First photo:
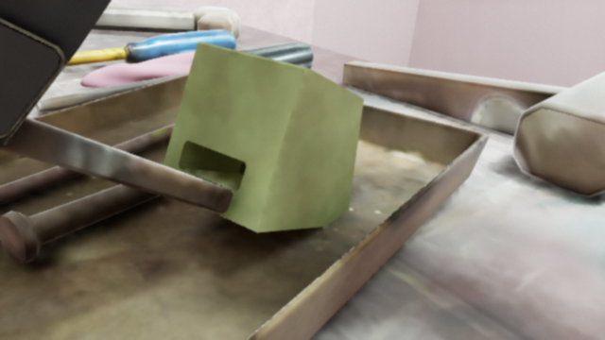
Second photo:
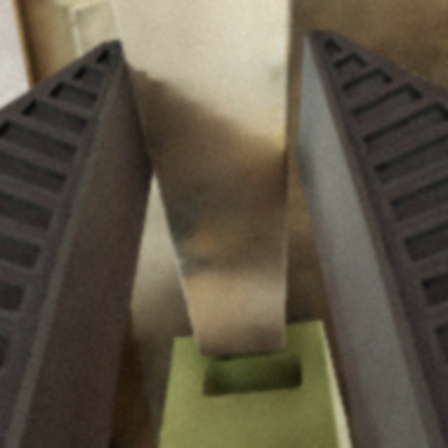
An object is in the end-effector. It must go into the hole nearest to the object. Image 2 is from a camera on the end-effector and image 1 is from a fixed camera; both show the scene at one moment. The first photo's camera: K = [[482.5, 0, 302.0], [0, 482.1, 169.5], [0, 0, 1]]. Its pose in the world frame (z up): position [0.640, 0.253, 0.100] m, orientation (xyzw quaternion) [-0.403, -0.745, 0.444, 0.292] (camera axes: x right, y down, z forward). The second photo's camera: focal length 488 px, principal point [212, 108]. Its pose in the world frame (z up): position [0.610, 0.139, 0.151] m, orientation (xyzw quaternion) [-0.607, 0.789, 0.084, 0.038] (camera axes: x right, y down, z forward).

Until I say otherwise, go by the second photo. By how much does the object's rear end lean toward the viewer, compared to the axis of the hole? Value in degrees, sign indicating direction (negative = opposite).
12

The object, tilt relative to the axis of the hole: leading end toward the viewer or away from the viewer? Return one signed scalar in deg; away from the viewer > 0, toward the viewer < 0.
12

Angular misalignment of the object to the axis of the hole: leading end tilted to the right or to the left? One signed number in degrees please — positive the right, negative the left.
-7

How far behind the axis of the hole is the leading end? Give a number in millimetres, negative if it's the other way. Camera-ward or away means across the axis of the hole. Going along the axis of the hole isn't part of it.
8.5

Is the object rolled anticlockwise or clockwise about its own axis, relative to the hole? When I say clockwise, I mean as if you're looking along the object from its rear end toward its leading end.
Anticlockwise

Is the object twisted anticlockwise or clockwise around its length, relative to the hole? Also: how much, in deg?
Anticlockwise, 3 degrees
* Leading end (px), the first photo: [205, 193]
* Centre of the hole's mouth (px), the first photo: [210, 165]
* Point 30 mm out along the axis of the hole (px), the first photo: [133, 155]
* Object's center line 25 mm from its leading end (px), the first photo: [135, 170]
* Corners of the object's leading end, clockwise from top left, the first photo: [187, 173], [234, 191], [225, 214], [179, 195]
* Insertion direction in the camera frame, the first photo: [0.46, 0.07, 0.88]
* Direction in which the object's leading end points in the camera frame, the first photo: [0.56, 0.27, 0.78]
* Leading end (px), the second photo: [241, 341]
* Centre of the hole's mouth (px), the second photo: [251, 374]
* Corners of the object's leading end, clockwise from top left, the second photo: [199, 331], [281, 326], [285, 352], [199, 358]
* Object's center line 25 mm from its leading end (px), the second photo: [235, 287]
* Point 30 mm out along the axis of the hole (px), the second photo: [220, 290]
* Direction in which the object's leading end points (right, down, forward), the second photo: [0.09, 0.79, 0.61]
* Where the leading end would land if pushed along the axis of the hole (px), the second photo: [242, 345]
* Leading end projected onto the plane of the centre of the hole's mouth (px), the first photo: [209, 193]

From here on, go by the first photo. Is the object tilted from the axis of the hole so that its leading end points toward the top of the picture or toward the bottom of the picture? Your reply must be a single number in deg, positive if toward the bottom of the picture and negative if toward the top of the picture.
12
